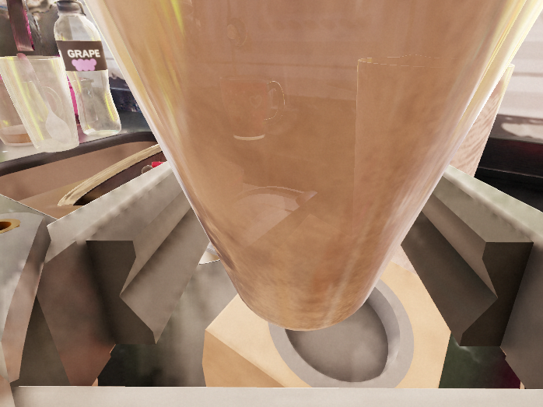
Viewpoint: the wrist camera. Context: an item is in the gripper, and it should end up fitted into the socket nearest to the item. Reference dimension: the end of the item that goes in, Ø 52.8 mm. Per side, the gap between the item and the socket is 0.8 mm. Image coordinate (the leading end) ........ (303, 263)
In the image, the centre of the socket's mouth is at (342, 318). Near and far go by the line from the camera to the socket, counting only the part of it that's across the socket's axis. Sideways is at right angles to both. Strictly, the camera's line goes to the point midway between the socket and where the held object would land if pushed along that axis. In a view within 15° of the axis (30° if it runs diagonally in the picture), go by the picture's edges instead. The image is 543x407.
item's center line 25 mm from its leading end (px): (304, 222)
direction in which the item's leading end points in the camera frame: [0.00, 0.59, 0.81]
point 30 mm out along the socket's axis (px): (367, 279)
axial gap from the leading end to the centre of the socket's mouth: 33.7 mm
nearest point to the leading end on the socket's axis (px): (371, 274)
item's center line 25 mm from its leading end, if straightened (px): (322, 214)
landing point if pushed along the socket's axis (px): (284, 310)

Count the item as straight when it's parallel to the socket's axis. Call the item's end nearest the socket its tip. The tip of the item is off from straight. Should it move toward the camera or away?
toward

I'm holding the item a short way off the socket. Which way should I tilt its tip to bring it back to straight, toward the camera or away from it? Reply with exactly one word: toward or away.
toward

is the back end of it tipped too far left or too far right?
left

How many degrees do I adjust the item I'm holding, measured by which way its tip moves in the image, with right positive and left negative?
-8°

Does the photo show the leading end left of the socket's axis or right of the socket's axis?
left
